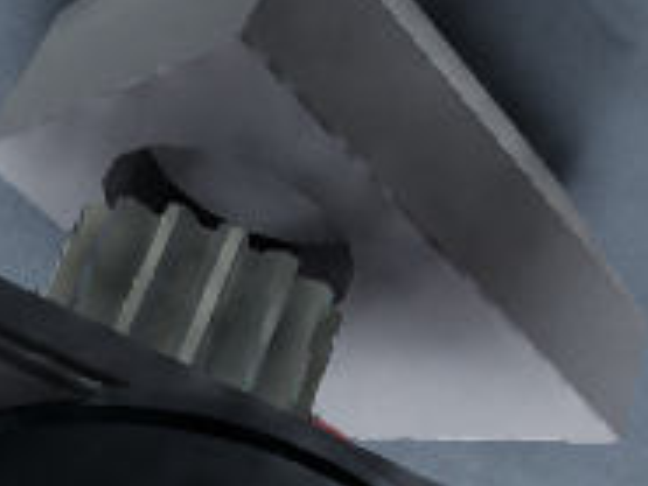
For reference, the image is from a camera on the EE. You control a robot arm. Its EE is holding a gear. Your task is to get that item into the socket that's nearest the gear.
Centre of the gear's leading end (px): (206, 271)
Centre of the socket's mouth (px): (224, 236)
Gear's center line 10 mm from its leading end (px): (182, 330)
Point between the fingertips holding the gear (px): (163, 350)
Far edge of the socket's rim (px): (198, 290)
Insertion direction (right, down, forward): [0.42, -0.78, 0.46]
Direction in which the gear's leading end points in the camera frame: [0.38, -0.85, 0.35]
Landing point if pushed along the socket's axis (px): (231, 221)
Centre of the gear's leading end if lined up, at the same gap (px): (200, 285)
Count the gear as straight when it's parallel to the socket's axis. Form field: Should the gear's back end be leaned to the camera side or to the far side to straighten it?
The back end should be leaned 7° to the camera side.
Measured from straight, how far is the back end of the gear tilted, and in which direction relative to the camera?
7°, away from the camera
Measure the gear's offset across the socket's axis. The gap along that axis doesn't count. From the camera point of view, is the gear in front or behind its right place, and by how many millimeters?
In front, 5 mm
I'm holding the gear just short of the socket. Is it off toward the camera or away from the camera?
It's off toward the camera.
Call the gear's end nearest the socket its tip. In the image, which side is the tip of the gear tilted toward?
Left
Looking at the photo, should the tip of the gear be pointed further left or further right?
It should be pointed further right.
